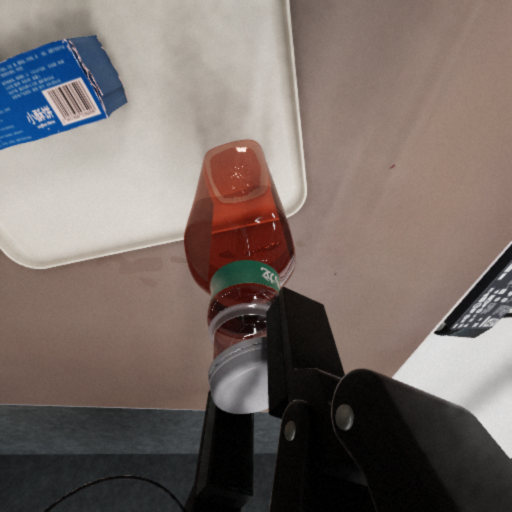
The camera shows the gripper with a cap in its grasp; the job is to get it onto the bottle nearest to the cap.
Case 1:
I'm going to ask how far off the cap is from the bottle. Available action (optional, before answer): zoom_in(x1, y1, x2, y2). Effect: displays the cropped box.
zoom_in(180, 280, 330, 430)
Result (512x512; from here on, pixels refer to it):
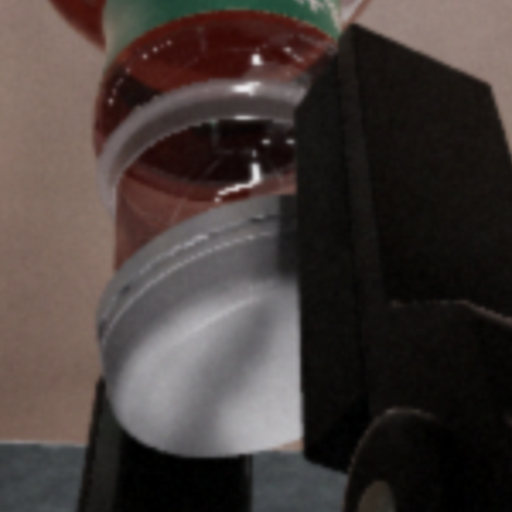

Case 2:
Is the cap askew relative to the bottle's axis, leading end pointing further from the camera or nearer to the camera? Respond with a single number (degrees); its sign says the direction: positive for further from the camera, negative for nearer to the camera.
-1

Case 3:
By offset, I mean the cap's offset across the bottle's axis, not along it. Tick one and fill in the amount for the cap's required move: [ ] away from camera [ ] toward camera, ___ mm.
Away from camera, 3.3 mm

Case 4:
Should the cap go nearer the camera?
No

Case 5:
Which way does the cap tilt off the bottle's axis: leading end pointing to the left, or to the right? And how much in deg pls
left, 10°

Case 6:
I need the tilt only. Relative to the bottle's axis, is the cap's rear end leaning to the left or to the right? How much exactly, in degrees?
right, 10°

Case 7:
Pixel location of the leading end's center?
[248, 293]

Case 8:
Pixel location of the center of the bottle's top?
[241, 262]

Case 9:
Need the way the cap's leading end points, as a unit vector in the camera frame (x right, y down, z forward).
[-0.25, -0.58, 0.77]

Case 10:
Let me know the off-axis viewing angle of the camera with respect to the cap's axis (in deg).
59°

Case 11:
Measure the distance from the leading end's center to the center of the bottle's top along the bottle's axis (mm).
7.1 mm

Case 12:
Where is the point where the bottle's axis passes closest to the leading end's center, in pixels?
[245, 308]

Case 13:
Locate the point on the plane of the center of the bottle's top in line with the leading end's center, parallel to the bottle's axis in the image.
[244, 247]
